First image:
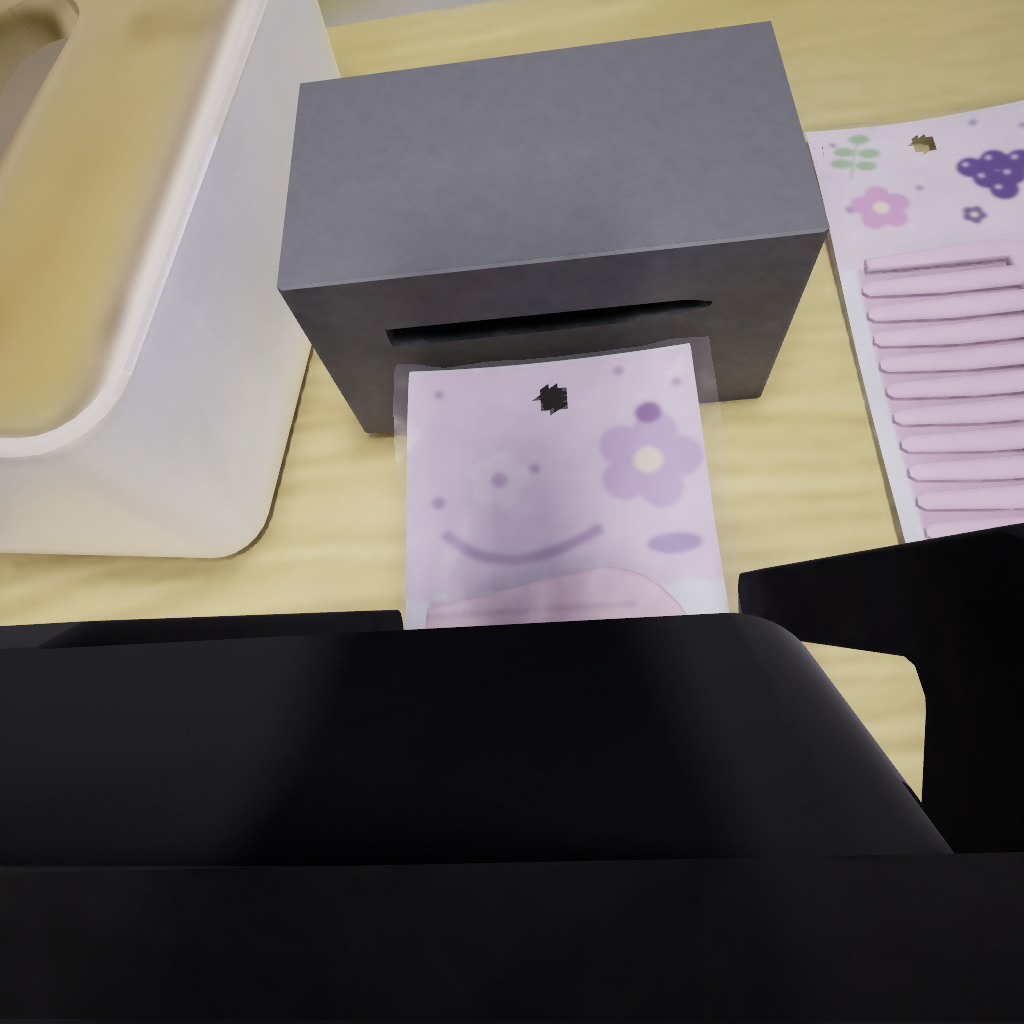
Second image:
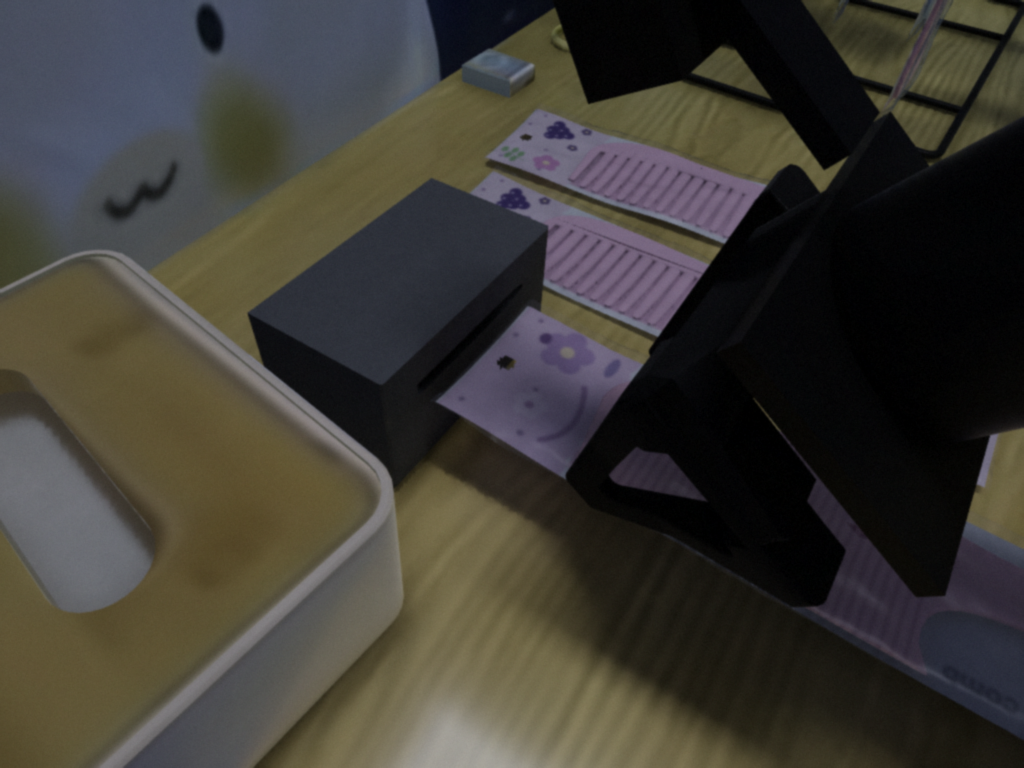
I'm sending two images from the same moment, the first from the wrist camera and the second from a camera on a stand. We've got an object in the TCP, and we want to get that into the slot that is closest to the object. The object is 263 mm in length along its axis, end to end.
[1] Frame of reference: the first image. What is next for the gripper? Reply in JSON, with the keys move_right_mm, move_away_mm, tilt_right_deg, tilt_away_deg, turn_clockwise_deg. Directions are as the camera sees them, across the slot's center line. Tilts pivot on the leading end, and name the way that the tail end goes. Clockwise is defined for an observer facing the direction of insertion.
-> {"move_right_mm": -0.1, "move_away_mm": -4.8, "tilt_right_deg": 0, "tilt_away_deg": -1, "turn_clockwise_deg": 0}

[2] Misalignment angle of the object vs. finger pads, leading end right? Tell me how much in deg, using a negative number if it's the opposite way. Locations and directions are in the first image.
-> -1
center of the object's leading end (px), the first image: (549, 352)
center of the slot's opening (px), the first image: (546, 322)
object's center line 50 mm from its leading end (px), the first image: (568, 585)
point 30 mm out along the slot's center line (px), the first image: (556, 454)
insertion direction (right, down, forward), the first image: [-0.04, -0.92, 0.39]
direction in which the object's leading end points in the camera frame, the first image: [-0.05, -0.93, 0.37]
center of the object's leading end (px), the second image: (482, 348)
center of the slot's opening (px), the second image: (473, 334)
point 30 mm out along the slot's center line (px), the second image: (545, 369)
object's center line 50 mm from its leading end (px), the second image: (604, 409)
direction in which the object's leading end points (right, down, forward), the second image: [-0.84, -0.43, 0.32]
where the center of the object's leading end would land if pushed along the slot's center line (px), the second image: (474, 344)
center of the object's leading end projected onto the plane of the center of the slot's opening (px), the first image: (548, 337)

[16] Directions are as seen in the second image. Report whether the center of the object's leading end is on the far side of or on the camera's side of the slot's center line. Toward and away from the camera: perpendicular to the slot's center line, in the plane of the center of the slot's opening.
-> far side
